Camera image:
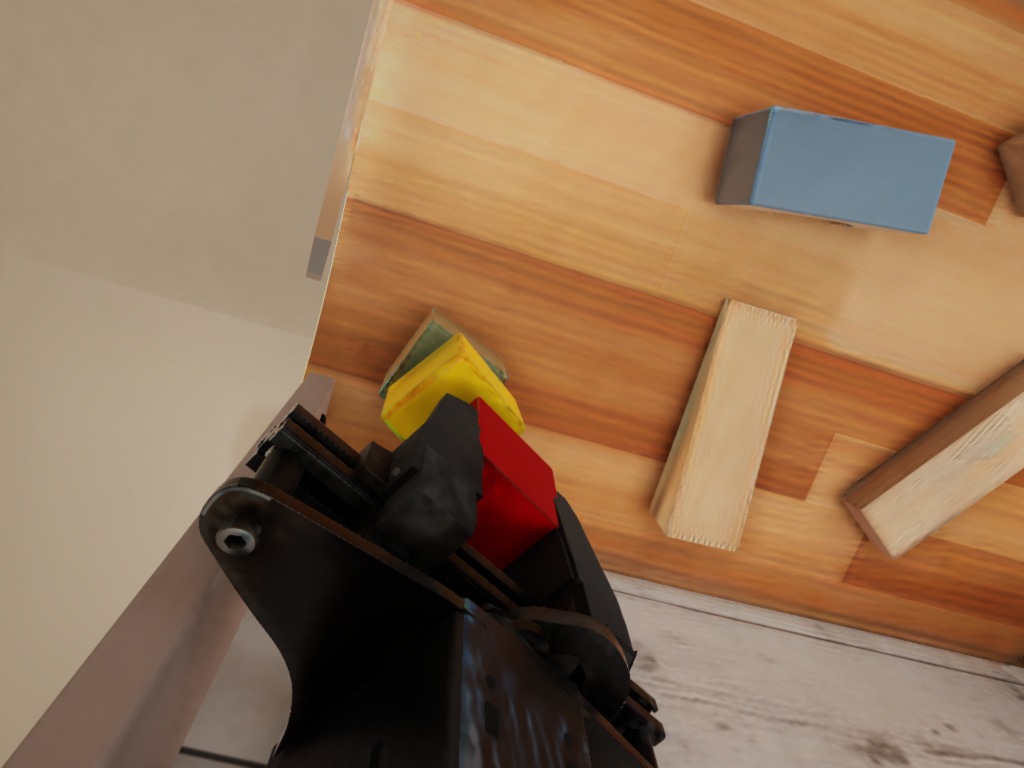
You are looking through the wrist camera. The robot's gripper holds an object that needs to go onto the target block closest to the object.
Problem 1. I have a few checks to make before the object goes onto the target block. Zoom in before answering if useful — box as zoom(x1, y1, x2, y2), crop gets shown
zoom(300, 290, 670, 660)
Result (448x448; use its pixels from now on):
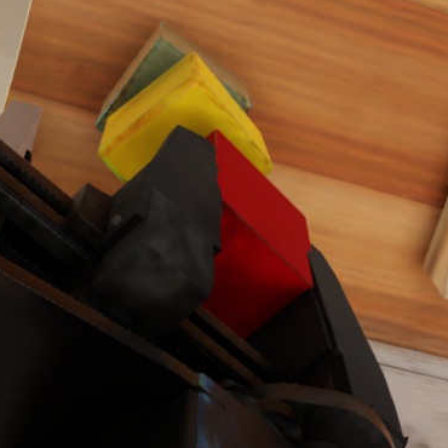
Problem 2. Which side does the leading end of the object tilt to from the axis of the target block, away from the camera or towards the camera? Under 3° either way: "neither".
Towards
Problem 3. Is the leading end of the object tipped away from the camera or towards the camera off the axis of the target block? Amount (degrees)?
7° towards
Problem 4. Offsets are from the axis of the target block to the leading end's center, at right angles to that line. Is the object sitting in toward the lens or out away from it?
out
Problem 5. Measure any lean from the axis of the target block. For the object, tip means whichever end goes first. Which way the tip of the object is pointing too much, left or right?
It points too much to the right.
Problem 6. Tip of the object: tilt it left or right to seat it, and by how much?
Left by 5°
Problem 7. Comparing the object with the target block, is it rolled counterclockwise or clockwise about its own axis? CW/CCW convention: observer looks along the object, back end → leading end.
Counterclockwise
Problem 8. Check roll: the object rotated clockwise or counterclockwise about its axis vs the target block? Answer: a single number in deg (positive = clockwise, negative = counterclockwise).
-5
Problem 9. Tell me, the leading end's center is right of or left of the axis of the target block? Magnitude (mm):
4.9 mm right
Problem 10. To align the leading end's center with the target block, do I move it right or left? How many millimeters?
4.9 mm left
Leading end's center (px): (214, 211)
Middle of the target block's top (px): (186, 162)
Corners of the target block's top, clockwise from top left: (94, 154), (197, 73), (276, 170), (176, 246)
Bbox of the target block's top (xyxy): [94, 73, 276, 246]
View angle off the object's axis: 30°
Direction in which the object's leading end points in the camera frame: [-0.03, -0.38, 0.92]
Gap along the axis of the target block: 7.5 mm
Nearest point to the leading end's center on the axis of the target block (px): (187, 173)
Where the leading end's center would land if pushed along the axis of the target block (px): (212, 198)
